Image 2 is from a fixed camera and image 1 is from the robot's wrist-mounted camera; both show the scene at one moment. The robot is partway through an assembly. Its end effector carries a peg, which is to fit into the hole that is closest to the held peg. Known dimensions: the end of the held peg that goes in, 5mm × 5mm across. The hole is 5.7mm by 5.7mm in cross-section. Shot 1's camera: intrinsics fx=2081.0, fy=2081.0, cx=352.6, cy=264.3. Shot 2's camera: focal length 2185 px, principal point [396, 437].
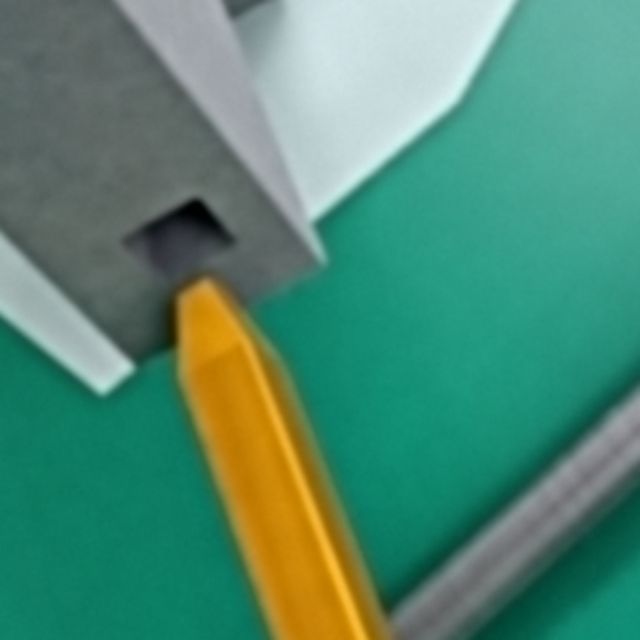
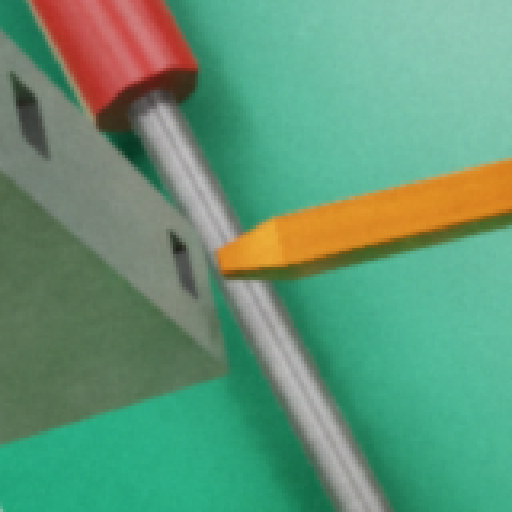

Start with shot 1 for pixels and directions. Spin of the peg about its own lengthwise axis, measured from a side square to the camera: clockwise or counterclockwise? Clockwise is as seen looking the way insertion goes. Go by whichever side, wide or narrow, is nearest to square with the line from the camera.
Counterclockwise

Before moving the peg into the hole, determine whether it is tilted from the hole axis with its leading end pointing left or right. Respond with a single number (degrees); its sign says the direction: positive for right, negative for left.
-2

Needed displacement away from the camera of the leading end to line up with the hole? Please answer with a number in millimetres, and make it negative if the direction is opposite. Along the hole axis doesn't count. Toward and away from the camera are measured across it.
-2.0

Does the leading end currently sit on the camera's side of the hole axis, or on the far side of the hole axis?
Far side

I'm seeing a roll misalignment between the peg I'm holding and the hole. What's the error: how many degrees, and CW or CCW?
5° CCW

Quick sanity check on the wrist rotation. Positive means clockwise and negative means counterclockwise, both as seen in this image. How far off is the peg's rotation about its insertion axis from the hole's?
-5°

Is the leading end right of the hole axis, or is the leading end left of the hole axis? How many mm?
Right, 0.3 mm

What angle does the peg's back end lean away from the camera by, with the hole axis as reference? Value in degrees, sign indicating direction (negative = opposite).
8

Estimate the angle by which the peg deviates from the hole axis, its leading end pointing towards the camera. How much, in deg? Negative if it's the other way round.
8

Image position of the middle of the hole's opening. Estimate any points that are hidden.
[178, 241]

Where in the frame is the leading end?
[200, 291]

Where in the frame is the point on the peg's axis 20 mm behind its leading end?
[308, 573]

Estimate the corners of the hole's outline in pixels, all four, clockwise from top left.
[117, 239], [198, 194], [238, 242], [160, 285]

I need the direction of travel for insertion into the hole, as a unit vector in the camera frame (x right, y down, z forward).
[-0.30, -0.73, 0.62]

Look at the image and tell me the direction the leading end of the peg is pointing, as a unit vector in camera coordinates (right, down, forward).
[-0.34, -0.80, 0.50]

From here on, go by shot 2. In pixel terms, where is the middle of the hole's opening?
[183, 265]

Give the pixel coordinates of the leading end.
[218, 265]

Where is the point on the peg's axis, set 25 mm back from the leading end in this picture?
[482, 199]

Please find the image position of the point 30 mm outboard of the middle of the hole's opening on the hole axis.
[496, 164]

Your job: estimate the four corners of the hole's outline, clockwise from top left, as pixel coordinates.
[167, 226], [186, 246], [199, 303], [180, 285]

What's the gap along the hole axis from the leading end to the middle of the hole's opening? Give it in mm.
2.8 mm

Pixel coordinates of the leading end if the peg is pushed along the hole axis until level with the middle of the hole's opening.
[190, 274]

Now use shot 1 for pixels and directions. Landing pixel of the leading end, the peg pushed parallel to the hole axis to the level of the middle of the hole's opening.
[189, 259]
